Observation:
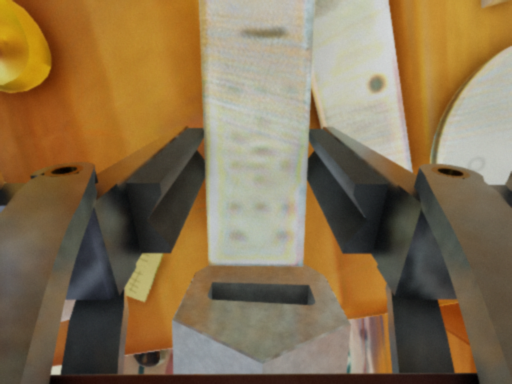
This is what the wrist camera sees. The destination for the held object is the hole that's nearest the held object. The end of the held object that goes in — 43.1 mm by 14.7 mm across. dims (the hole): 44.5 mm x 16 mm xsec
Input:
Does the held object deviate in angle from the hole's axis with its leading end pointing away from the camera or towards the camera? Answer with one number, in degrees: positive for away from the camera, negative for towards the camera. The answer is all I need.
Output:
0
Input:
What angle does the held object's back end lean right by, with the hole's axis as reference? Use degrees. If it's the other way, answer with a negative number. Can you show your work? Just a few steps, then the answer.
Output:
Leading end at [255, 261]
50 mm back along its center line: [256, 153]
If it were straight, that would be at [258, 153]
The difference has a component of 2.5 px left
At about 2.3 px/mm, that's 2.5 / 2.3 = 1.1 mm
Its back end leans asin(1.1 / 50) = 1° that way, so its leading end points right
Answer: -1
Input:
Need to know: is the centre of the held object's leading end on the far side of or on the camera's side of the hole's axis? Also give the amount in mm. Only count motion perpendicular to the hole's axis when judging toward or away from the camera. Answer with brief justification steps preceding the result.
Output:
Leading end at [255, 261], hole at [260, 293]
Gap along the axis ≈ 8.8 mm
Pushed straight in, it lands at [255, 279]
Its miss has a component of 13.2 px away from the camera
Scale that way ≈ 1.14 px/mm
Offset = 13.2 / 1.14 = 11.6 mm
Answer: Far side, 11.6 mm
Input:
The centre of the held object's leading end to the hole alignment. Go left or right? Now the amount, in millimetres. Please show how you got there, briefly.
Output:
Leading end at [255, 261], hole at [260, 293]
Gap along the axis ≈ 8.8 mm
Pushed straight in, it lands at [255, 279]
Its miss has a component of 6.2 px left
Scale that way ≈ 2.23 px/mm
Offset = 6.2 / 2.23 = 2.8 mm
Answer: Right, 2.8 mm
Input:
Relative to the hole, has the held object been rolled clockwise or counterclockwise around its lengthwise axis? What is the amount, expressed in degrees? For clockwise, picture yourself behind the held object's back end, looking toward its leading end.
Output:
0°
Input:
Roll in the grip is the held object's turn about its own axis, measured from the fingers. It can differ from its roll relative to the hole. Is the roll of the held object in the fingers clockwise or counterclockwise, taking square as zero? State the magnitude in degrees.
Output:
Clockwise, 1°
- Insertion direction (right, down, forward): [-0.03, 0.99, 0.16]
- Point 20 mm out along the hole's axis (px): [262, 248]
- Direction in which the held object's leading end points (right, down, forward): [-0.01, 0.99, 0.16]
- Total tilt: 1°
